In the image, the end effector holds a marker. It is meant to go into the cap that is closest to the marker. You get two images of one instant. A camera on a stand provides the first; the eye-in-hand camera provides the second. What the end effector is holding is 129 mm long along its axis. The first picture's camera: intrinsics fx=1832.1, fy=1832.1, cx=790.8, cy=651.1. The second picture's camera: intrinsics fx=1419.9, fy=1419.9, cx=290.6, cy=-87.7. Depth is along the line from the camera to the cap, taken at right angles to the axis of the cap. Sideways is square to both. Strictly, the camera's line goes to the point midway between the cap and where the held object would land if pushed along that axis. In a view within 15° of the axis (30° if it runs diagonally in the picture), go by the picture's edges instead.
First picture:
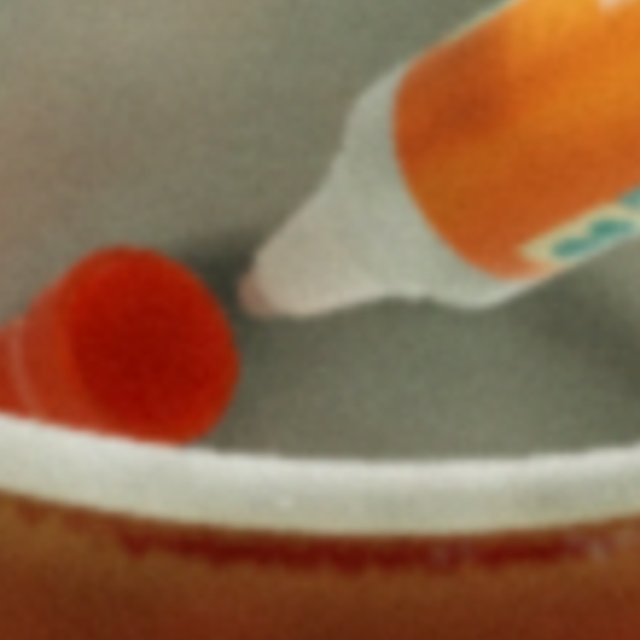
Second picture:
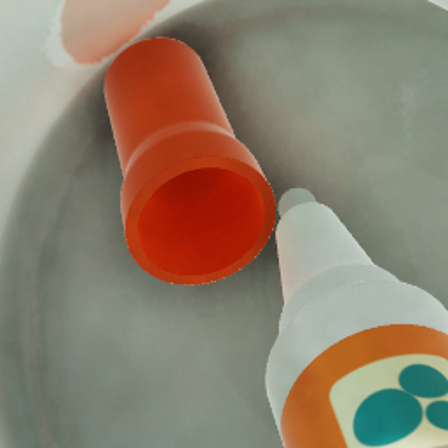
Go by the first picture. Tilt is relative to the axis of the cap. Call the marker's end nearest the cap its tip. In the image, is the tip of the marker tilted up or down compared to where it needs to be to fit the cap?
down
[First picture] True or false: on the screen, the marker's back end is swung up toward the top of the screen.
True
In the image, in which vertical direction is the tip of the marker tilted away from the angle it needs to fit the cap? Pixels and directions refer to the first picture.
Down
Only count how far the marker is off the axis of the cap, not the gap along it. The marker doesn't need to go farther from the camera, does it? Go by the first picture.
No, it doesn't.
